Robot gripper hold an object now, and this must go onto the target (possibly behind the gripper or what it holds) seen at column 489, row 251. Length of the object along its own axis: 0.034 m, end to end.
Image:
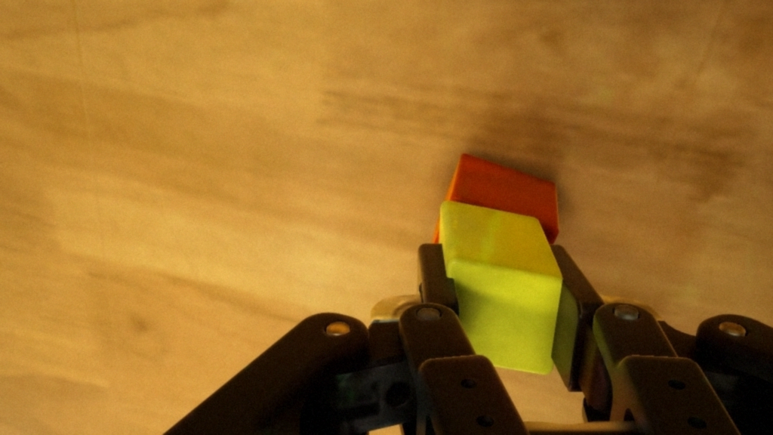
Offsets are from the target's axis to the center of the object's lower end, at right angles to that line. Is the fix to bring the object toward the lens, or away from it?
Away from the lens, 3 mm.
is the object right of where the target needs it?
no
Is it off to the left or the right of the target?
left
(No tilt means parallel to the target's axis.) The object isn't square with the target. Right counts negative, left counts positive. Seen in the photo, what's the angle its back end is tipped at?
-10.1°
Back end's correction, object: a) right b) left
b
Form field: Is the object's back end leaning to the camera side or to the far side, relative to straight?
The back end leans 3.0° to the camera side.
